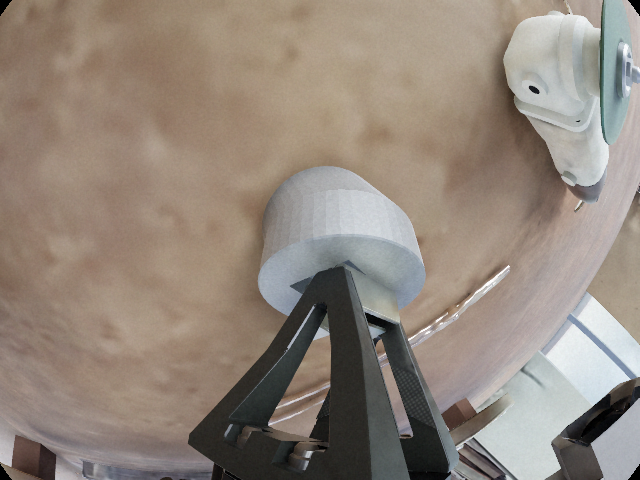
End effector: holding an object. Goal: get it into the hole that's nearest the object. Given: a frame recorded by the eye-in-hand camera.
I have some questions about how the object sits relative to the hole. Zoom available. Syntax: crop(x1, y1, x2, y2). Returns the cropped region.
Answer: crop(250, 150, 480, 380)
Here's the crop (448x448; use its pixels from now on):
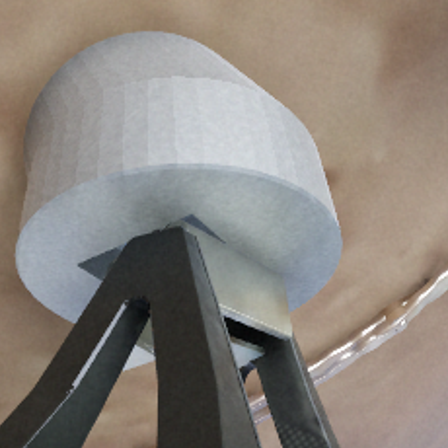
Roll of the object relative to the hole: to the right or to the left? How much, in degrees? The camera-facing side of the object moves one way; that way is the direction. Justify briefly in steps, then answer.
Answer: Across its leading end, its midline runs from [158, 285] to [236, 244]
Matched to the hole, that would run from [152, 282] to [242, 248]
So it's rolled about 11° to the left
Answer: Left, 11°
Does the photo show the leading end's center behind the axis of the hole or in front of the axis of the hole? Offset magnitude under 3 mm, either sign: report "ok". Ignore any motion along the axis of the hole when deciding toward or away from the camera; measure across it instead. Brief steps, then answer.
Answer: Leading end at [195, 266], hole at [179, 277]
Gap along the axis ≈ 0.7 mm
Pushed straight in, it lands at [195, 263]
Its miss has a component of 12.3 px toward the viewer
Scale that way ≈ 2.24 px/mm
Offset = 12.3 / 2.24 = 5.5 mm
Answer: In front
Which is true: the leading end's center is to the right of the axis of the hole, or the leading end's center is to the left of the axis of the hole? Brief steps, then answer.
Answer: Leading end at [195, 266], hole at [179, 277]
Gap along the axis ≈ 0.7 mm
Pushed straight in, it lands at [195, 263]
Its miss has a component of 16.2 px to the right
Scale that way ≈ 4.33 px/mm
Offset = 16.2 / 4.33 = 3.7 mm
Answer: Right
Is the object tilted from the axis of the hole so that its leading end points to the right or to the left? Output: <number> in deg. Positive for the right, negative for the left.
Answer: 0
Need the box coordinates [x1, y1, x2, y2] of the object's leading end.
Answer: [106, 214, 280, 305]
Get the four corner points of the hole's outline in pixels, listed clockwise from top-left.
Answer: [75, 264], [192, 213], [274, 286], [170, 322]
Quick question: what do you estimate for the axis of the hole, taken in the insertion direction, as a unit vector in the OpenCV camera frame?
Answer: [0.01, -0.75, 0.67]
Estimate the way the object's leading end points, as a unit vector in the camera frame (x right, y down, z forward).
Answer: [0.02, -0.76, 0.65]
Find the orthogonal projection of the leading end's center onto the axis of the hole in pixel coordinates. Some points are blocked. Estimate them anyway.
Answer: [179, 279]
